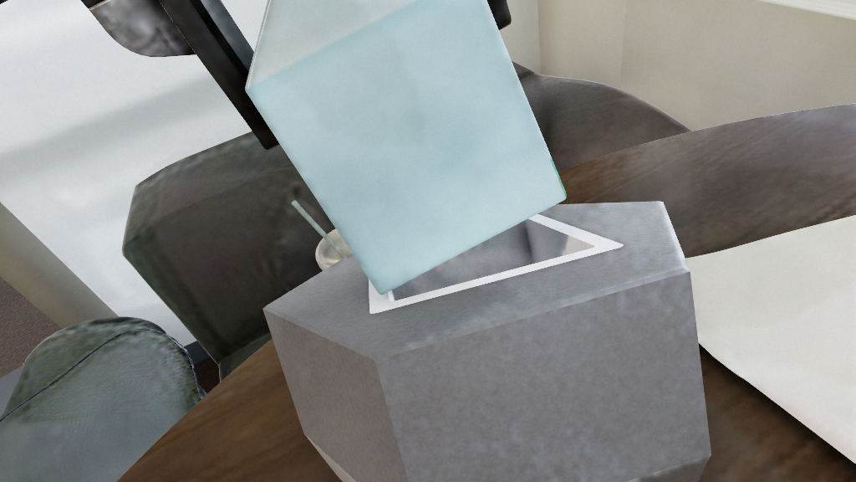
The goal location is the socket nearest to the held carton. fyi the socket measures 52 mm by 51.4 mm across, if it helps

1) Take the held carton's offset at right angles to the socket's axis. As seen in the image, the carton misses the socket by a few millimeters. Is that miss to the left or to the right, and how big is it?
To the left, 3.1 mm
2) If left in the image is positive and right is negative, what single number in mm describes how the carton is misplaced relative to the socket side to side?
+3.1 mm
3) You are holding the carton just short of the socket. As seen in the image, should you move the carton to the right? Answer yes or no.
Yes
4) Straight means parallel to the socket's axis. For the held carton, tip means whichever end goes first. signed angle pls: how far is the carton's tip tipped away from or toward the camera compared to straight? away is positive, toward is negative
+11°
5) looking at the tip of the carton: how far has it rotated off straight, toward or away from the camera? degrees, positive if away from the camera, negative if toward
+11°
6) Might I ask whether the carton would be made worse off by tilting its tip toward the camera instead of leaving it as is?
No
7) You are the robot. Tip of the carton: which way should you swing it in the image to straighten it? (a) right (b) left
b
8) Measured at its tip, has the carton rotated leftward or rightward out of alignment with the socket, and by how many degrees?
Rightward, 14°
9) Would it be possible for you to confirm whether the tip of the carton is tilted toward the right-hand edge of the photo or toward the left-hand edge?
It is tilted toward the right-hand edge.
